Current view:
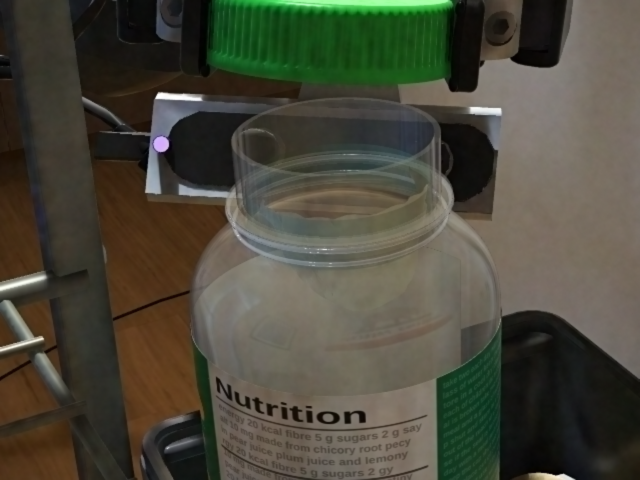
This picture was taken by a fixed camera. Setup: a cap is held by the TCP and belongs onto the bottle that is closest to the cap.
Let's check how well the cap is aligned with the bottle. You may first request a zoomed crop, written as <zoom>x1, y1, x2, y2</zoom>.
<zoom>120, 0, 510, 390</zoom>
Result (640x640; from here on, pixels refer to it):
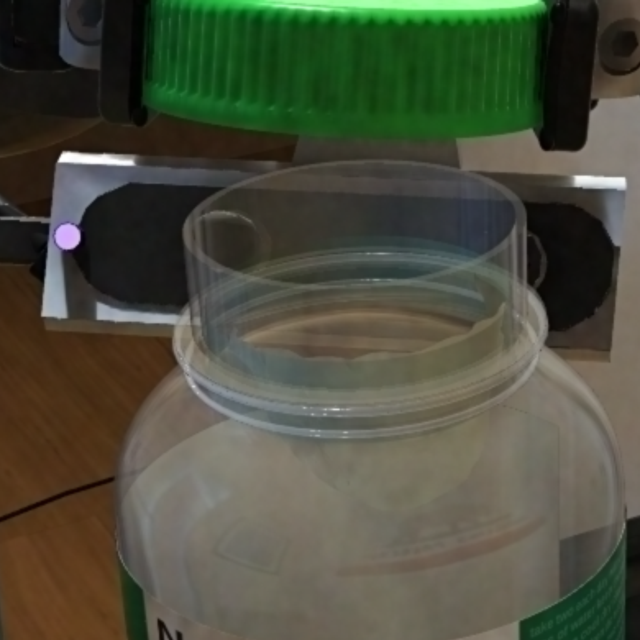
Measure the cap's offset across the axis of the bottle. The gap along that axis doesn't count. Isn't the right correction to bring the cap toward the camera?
Yes
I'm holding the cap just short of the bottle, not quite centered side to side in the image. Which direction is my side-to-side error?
Leftward.
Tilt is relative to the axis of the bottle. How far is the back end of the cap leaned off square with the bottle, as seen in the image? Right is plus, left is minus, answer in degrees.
5.7°
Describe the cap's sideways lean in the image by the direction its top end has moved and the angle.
Right, 5.7°
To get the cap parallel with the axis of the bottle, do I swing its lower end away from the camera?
Yes
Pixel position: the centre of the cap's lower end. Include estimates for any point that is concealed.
(342, 106)
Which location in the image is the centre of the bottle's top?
(353, 218)
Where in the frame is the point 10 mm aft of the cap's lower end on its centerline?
(346, 37)
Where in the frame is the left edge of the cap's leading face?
(139, 95)
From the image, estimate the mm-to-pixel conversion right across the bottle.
6.9
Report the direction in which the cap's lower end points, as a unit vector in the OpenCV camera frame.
[-0.05, 0.96, 0.28]
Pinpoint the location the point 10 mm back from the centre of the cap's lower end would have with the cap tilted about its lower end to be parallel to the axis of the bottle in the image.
(339, 40)
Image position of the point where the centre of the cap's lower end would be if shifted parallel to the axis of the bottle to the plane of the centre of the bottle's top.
(346, 194)
